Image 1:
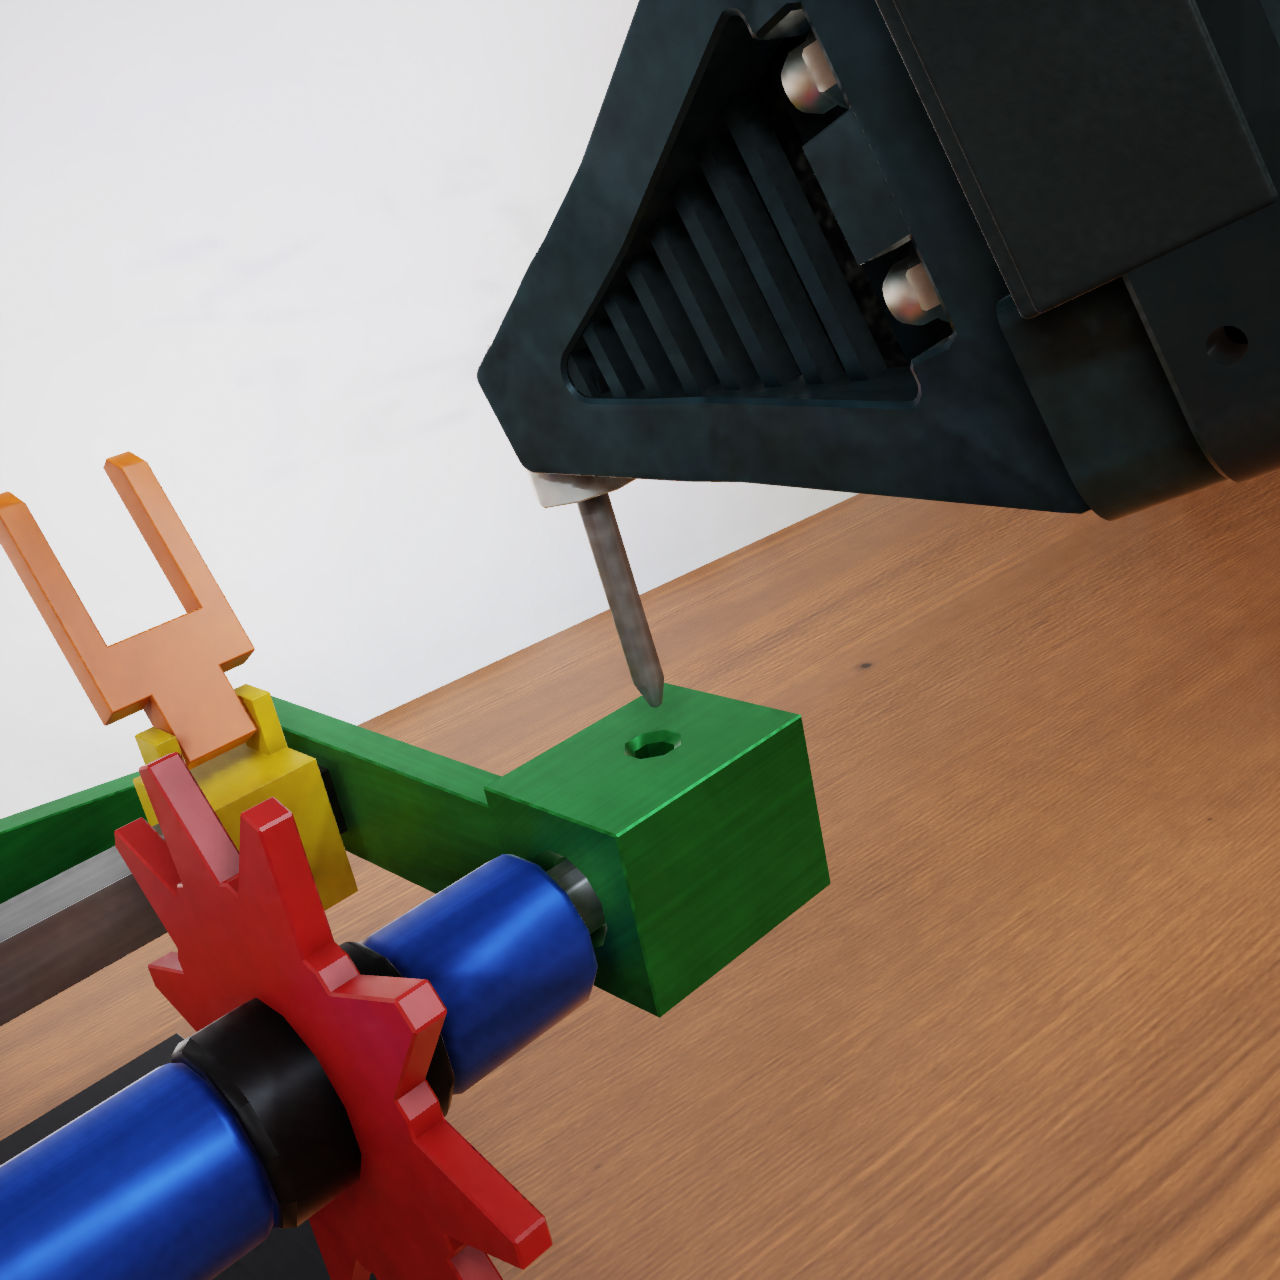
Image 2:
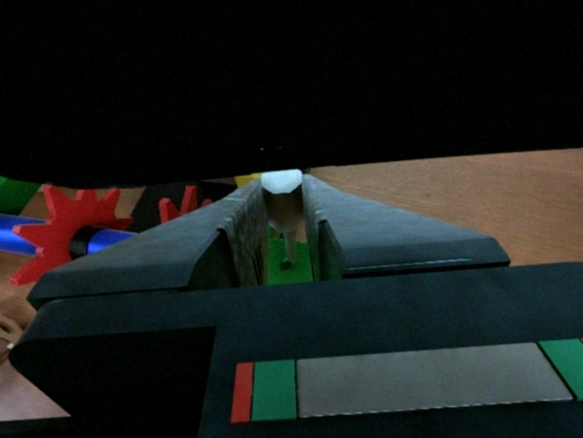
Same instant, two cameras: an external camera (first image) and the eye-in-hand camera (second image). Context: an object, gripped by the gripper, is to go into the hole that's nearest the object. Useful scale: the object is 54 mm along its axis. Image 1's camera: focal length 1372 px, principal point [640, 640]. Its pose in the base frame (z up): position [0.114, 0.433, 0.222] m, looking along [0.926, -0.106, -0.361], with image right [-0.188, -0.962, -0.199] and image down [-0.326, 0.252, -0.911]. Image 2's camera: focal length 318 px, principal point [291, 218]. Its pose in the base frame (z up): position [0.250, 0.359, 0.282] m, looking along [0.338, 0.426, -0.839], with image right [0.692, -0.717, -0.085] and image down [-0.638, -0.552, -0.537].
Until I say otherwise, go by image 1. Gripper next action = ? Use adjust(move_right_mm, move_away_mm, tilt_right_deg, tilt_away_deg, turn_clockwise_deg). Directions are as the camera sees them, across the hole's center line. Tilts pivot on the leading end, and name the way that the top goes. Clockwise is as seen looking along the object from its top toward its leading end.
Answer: adjust(-1.7, -2.4, 5, -5, 0)
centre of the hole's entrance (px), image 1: [652, 744]
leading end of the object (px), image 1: [656, 706]
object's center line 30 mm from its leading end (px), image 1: [594, 503]
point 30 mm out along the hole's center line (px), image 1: [608, 543]
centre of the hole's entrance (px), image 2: [287, 265]
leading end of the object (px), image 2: [292, 260]
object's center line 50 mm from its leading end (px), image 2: [282, 186]
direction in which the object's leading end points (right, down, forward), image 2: [0.07, 0.63, 0.77]
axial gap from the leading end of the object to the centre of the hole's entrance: 4.5 mm
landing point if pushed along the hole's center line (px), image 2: [292, 264]
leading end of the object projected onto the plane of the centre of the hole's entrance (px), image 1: [662, 734]
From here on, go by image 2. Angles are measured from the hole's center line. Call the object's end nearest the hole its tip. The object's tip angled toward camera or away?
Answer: toward
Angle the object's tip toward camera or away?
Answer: away
